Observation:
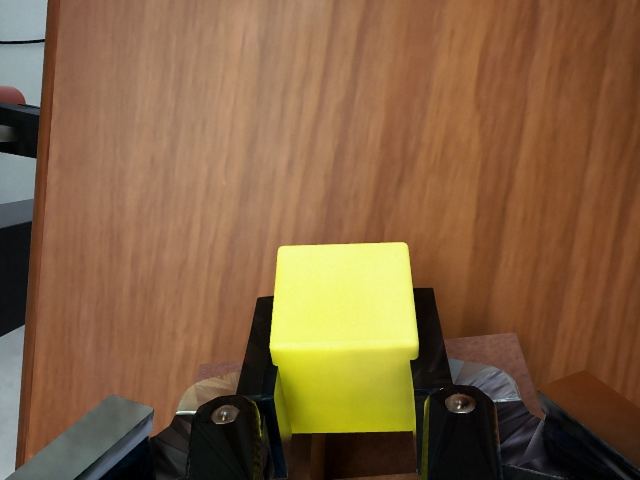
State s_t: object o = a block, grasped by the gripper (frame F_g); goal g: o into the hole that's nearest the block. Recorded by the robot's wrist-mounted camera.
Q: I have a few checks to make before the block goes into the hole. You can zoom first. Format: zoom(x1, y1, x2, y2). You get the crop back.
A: zoom(90, 130, 440, 480)
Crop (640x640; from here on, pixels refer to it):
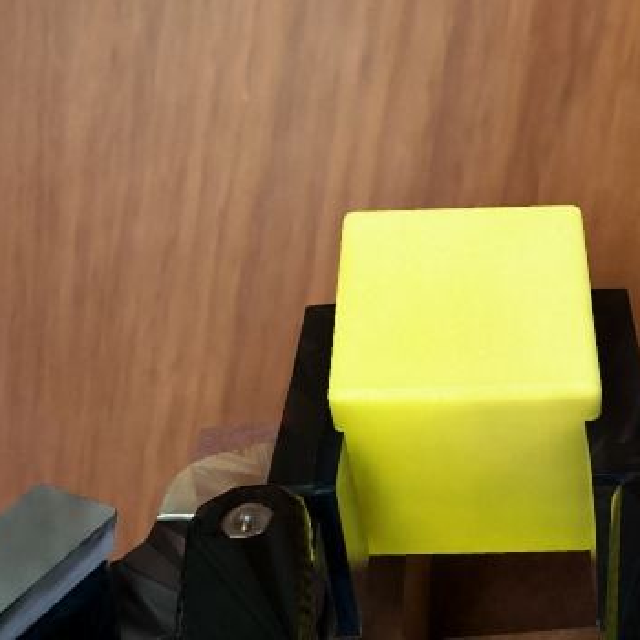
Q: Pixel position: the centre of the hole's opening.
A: (523, 531)
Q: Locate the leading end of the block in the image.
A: (475, 454)
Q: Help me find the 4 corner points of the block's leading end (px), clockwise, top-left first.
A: (369, 368), (580, 363), (599, 555), (355, 559)
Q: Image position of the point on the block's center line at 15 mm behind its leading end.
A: (471, 376)
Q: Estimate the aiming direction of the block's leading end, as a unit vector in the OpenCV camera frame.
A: [0.06, 0.76, 0.65]
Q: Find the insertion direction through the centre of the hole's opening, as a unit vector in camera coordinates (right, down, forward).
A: [0.17, 0.85, 0.50]
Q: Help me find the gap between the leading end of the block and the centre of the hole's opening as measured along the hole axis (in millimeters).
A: 13.1 mm
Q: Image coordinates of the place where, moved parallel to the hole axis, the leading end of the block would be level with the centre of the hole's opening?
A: (489, 528)
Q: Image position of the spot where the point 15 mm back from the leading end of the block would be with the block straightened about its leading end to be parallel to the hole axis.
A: (457, 362)
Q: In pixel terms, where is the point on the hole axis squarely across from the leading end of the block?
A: (510, 457)
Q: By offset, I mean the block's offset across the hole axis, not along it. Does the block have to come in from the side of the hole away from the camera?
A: Yes
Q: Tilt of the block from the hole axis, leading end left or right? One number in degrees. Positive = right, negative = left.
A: -5
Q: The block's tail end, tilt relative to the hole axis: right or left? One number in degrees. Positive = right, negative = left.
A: +5
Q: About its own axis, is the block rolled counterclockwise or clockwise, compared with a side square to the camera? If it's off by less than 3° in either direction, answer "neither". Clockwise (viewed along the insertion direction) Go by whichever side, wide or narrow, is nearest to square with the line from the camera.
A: neither
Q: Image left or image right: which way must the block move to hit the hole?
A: Image right
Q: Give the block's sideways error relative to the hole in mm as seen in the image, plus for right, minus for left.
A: -4.3 mm
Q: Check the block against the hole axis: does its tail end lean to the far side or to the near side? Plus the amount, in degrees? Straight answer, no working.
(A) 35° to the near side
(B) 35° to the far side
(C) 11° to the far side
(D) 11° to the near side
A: D
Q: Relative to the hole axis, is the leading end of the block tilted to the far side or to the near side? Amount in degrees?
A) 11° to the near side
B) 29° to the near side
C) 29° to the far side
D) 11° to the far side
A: D
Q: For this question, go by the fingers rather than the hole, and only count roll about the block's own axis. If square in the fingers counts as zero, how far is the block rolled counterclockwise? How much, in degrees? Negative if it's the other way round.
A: 0
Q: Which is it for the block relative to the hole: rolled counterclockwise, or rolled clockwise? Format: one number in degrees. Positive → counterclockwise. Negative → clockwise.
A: 0
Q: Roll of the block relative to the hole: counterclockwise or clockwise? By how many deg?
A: 0°
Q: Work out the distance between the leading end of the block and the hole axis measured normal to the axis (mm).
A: 4.6 mm
